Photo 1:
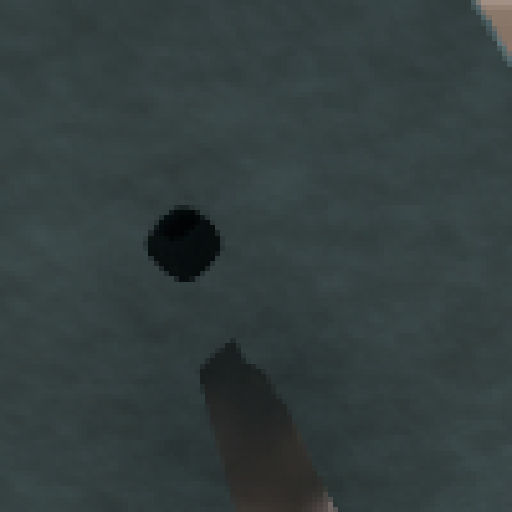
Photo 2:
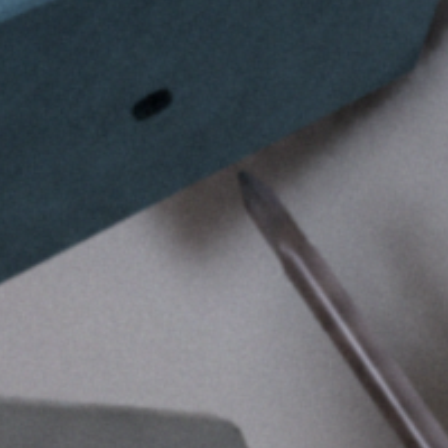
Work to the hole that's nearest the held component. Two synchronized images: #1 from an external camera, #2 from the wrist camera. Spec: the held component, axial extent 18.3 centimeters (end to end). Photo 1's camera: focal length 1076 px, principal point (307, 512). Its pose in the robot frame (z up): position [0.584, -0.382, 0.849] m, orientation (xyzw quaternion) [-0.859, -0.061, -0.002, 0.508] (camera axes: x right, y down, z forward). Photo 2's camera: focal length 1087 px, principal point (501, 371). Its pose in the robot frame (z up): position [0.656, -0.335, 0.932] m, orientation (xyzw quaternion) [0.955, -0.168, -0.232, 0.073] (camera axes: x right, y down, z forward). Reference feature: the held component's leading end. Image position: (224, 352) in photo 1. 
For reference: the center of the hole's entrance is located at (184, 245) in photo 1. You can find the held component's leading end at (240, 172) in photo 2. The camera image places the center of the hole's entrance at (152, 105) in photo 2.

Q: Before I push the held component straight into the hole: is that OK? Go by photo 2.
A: Not yet. Shift the held component 4.2 mm left and 2.6 mm towards the camera. Then push it straight in.
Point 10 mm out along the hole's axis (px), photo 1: (195, 282)
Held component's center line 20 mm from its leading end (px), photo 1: (269, 471)
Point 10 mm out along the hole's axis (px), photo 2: (197, 170)
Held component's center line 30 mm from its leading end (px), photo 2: (375, 367)
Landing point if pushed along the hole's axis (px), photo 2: (185, 94)
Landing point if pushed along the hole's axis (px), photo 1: (207, 298)
